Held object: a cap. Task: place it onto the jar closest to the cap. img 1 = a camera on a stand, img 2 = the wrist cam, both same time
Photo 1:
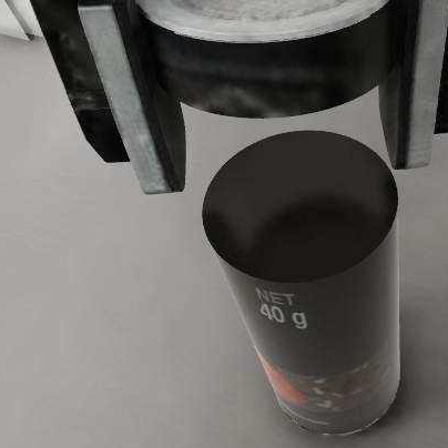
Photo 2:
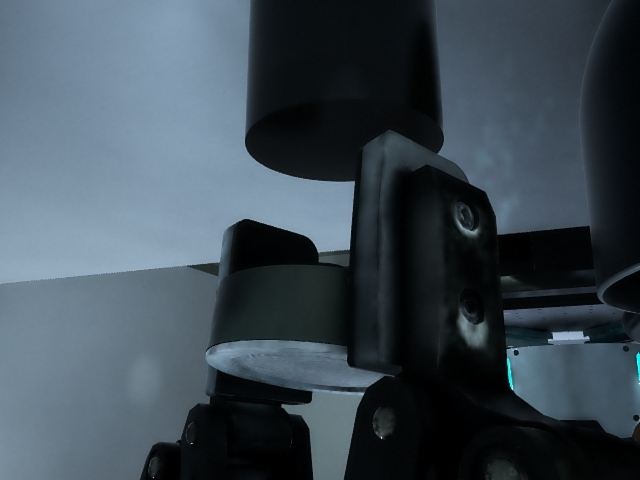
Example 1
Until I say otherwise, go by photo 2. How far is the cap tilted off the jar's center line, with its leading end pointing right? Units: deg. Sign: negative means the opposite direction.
6
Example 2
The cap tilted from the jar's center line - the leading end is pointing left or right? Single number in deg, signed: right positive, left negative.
6
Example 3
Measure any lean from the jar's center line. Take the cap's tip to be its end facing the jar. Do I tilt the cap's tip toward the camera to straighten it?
Yes.
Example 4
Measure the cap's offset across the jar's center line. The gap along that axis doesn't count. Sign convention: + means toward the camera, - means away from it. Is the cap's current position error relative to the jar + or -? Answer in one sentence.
The error is +.
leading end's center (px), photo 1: [277, 51]
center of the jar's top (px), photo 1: [300, 199]
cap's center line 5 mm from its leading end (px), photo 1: [274, 22]
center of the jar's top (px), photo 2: [343, 147]
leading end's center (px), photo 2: [327, 304]
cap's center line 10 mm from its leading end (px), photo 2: [321, 359]
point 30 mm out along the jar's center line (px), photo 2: [345, 292]
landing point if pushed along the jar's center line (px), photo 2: [327, 139]
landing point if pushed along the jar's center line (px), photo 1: [303, 180]
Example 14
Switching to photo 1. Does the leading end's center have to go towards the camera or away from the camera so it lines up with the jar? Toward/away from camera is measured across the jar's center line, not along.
towards
